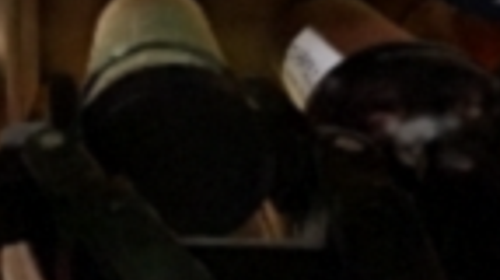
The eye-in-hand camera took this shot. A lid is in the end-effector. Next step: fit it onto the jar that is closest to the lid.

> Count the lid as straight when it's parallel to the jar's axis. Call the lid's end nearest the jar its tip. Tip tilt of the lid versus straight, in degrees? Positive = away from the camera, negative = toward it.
-7°
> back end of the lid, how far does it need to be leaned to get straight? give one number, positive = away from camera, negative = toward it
-7°
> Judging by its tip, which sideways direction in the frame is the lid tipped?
Left
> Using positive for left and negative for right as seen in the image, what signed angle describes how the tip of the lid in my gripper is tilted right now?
8°
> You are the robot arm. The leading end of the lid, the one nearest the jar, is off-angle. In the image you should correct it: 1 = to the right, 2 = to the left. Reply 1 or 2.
1
